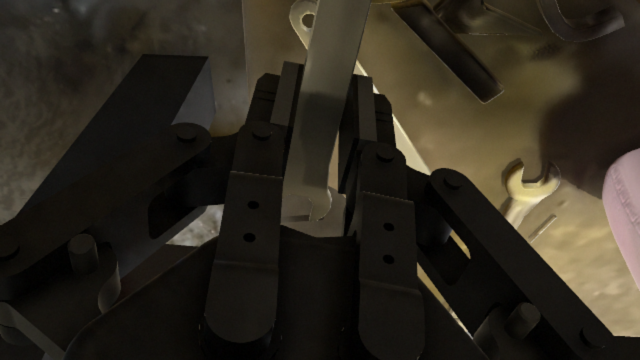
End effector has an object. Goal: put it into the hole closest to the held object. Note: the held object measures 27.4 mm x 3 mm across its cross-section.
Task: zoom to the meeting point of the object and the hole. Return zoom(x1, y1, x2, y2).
zoom(90, 0, 390, 300)
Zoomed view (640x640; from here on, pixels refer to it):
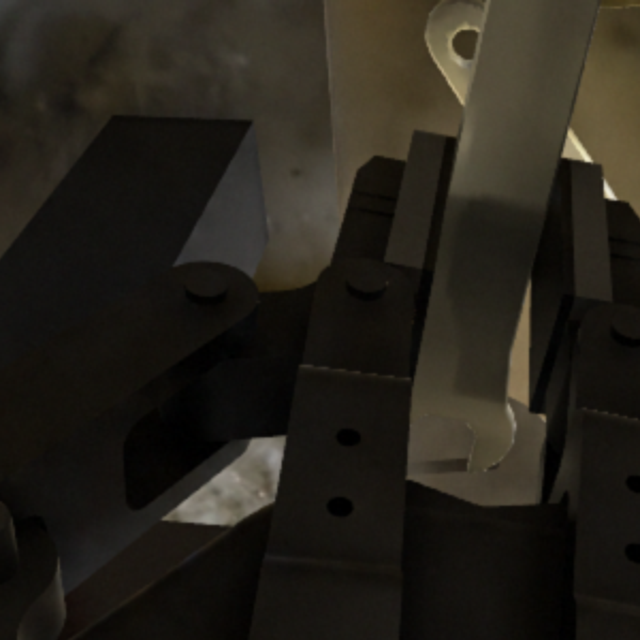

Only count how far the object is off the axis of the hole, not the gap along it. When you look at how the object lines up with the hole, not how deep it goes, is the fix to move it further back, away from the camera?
Yes

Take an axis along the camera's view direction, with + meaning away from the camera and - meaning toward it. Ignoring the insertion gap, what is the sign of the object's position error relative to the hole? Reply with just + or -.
-

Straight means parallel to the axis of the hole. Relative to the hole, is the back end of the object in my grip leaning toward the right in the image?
Yes

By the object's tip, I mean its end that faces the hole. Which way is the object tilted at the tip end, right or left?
Left

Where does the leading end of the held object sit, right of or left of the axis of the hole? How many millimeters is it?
1.1 mm right

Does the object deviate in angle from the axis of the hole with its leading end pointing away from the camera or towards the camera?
away

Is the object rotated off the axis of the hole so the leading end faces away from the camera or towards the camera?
away

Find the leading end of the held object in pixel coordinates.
(435, 463)

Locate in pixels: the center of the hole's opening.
(431, 467)

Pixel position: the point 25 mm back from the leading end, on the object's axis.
(455, 377)

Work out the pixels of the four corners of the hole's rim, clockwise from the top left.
(365, 465), (499, 455), (498, 469), (362, 478)

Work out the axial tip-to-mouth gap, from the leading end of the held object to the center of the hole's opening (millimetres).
5.6

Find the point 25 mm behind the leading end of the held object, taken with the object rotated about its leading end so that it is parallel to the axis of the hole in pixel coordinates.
(413, 364)

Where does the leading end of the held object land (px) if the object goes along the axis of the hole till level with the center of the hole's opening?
(440, 483)
